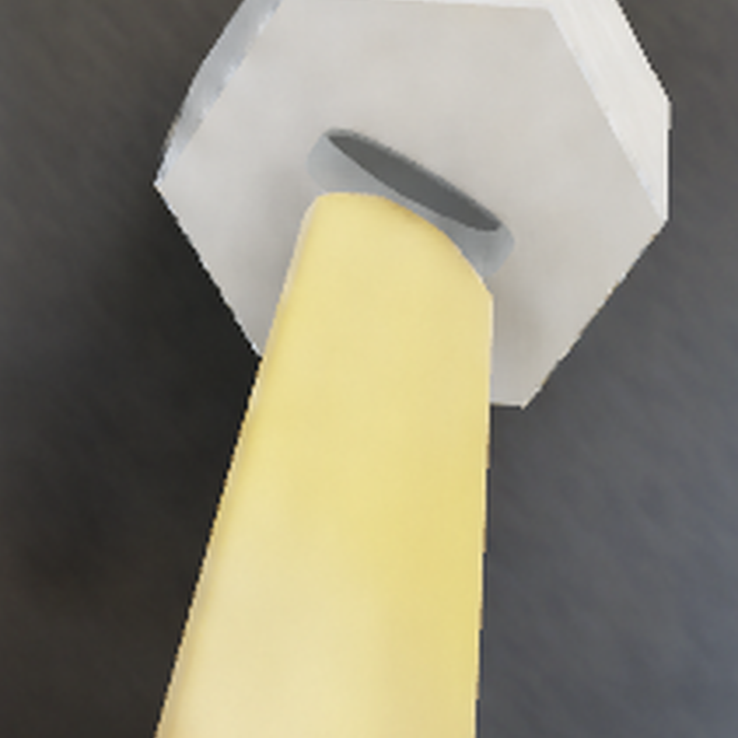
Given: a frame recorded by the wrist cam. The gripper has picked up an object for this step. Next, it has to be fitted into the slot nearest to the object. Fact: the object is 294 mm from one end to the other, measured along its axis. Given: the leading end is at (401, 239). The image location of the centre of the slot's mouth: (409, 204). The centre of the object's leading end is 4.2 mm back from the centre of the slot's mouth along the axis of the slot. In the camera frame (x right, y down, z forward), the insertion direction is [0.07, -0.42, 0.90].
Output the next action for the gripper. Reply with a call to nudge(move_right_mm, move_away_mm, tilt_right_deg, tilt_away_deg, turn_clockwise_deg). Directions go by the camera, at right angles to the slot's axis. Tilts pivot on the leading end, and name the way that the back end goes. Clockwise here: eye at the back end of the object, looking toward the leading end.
nudge(0.1, -1.8, 0, 3, 0)
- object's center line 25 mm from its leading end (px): (379, 346)
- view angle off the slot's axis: 25°
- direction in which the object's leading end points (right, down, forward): [0.06, -0.37, 0.93]
